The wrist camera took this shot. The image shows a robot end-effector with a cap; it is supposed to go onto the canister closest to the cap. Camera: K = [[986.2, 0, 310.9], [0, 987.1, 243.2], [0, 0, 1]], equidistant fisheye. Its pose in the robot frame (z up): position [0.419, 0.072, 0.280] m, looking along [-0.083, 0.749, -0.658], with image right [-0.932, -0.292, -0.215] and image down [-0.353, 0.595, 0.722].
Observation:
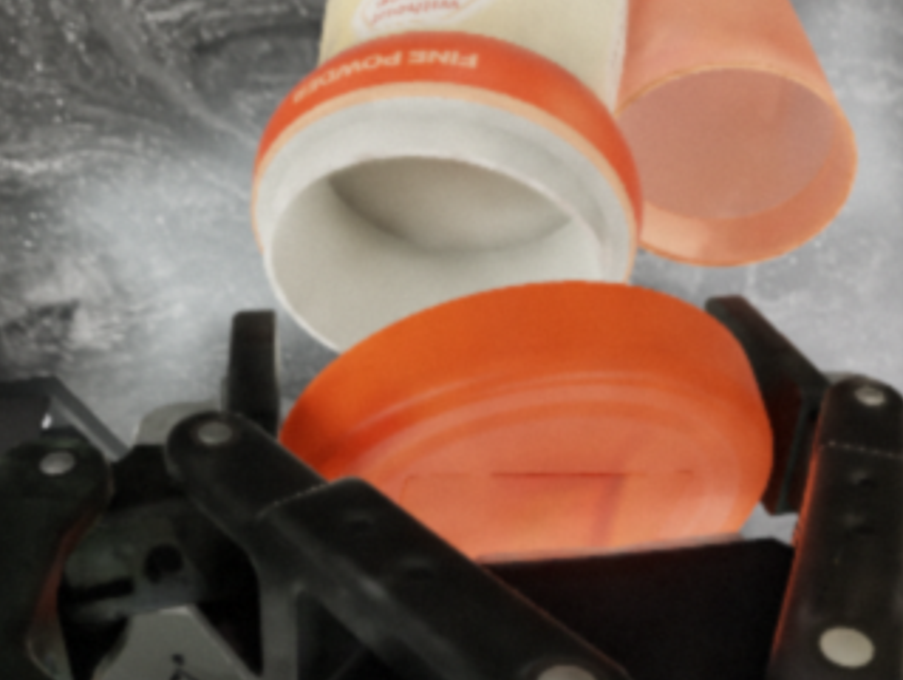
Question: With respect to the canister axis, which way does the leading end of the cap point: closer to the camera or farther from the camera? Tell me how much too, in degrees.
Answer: Farther, 5°
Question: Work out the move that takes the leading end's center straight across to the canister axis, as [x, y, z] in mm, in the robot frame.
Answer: [14.8, 13.1, 0.0]
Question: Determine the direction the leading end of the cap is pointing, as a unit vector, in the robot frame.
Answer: [0.20, 0.16, -0.97]
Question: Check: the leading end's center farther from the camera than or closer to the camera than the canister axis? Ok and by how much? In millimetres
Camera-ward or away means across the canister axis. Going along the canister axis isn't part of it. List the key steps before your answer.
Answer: Leading end at [520, 453], canister at [433, 281]
Gap along the axis ≈ 37.9 mm
Pushed straight on, it lands at [538, 268]
Its miss has a component of 26.7 px closer to the camera
Scale that way ≈ 3.71 px/mm
Offset = 26.7 / 3.71 = 7.2 mm
Answer: Closer, 7.2 mm
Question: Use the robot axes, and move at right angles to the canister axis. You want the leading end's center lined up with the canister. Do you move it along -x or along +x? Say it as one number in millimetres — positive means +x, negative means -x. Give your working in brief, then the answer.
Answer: Move right ≈ -18.4 mm, along [-0.94, -0.34, 0.00]
Move farther from the camera ≈ 7.2 mm, along [-0.34, 0.94, 0.00]
x: -18.4 × -0.94 + 7.2 × -0.34 = 14.8 mm
Answer: +14.8
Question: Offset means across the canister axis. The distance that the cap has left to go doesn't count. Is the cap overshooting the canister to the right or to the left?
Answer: right
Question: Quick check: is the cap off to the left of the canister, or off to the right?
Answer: It's off to the right.
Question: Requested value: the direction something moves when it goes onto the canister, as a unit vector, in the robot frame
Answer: [0.00, 0.00, -1.00]
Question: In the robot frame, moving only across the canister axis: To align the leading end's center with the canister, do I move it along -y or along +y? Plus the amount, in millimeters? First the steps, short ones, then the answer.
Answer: Move right ≈ -18.4 mm, along [-0.94, -0.34, 0.00]
Move farther from the camera ≈ 7.2 mm, along [-0.34, 0.94, 0.00]
y: -18.4 × -0.34 + 7.2 × 0.94 = 13.0 mm
Answer: +y, 13.0 mm
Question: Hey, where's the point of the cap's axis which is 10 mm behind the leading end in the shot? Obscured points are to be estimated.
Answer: [530, 508]
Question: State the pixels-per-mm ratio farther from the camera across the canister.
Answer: 3.6
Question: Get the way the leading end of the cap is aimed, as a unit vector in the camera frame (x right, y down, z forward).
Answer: [-0.03, -0.67, 0.74]
